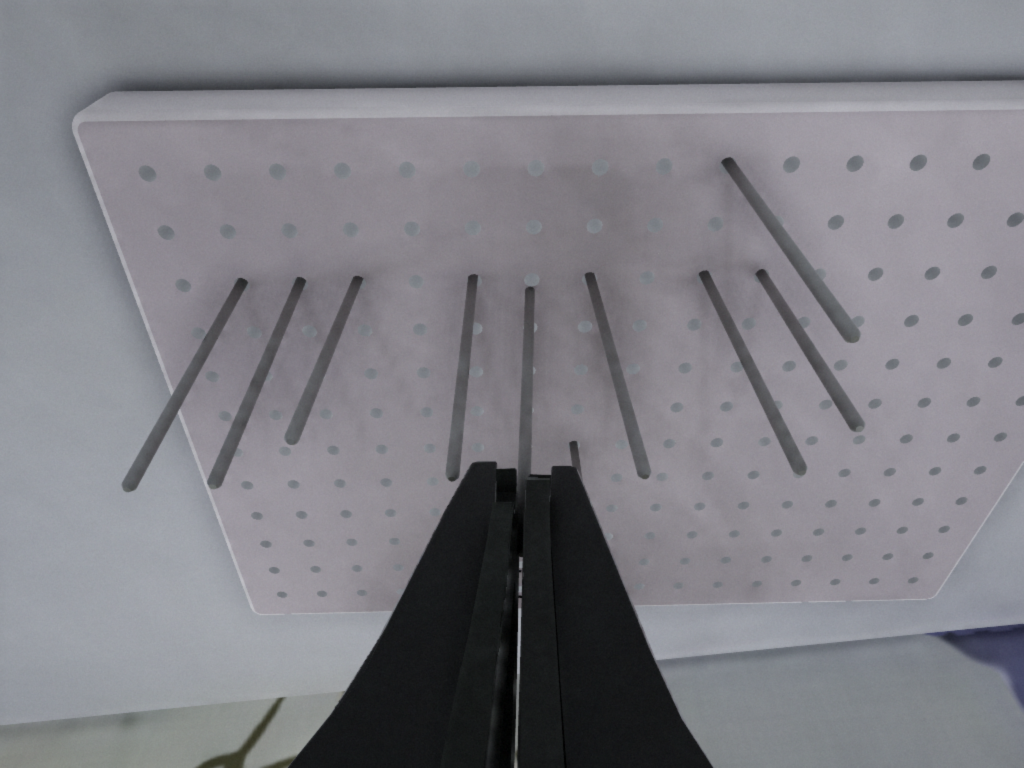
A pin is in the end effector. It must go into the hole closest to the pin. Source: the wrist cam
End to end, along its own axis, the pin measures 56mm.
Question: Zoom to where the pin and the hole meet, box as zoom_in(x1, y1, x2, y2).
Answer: zoom_in(450, 250, 620, 420)
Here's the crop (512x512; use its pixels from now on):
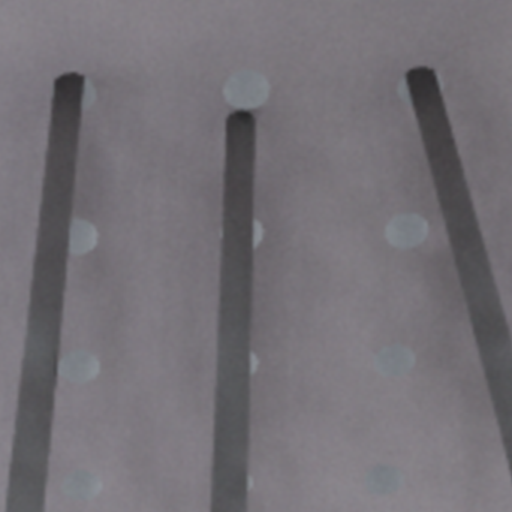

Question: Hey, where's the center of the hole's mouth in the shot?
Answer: (246, 89)

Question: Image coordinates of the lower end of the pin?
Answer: (240, 117)

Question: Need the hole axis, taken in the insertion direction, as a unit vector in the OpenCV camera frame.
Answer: [-0.02, -0.62, 0.79]

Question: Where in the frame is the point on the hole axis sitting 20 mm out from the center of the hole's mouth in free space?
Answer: (265, 291)

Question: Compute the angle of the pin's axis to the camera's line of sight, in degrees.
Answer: 32°

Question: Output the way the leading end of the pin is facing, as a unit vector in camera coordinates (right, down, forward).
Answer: [0.04, -0.63, 0.77]

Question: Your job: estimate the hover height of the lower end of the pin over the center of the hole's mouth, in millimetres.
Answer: 0.4 mm

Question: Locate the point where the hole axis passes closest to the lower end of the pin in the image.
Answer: (246, 93)

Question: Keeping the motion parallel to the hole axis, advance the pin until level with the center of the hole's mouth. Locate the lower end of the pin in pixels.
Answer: (240, 114)

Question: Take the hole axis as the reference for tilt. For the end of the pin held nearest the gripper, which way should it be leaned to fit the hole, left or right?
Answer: right

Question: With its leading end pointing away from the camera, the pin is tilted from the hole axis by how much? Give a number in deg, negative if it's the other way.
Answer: -1

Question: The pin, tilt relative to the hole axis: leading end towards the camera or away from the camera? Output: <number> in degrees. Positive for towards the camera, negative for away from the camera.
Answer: 1

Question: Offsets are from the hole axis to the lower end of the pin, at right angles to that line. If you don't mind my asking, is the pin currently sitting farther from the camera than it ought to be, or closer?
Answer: farther

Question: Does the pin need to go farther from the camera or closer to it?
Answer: Closer to the camera, by 1.6 mm.

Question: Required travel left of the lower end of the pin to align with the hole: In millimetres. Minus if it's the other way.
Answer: -0.5

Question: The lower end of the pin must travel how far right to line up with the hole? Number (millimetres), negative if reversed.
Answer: 0.5
